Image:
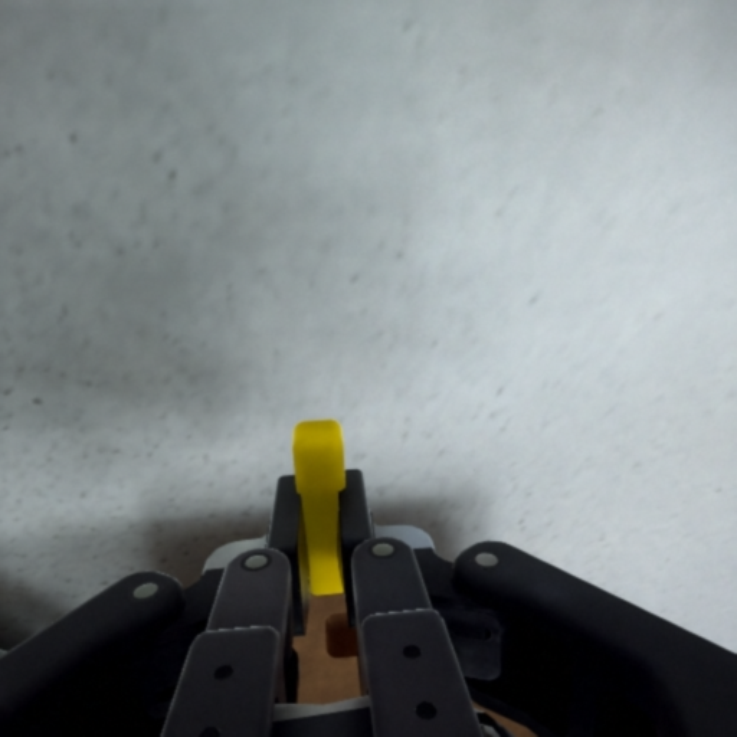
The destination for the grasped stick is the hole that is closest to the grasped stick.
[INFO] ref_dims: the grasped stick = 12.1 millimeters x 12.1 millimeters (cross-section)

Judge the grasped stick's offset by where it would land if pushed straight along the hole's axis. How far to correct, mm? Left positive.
-5 mm

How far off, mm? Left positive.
5 mm

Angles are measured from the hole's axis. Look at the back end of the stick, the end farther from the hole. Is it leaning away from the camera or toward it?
Away

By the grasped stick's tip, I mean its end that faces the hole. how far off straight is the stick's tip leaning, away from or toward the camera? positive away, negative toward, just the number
-7°

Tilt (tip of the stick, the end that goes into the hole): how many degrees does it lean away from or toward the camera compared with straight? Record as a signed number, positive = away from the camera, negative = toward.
-7°
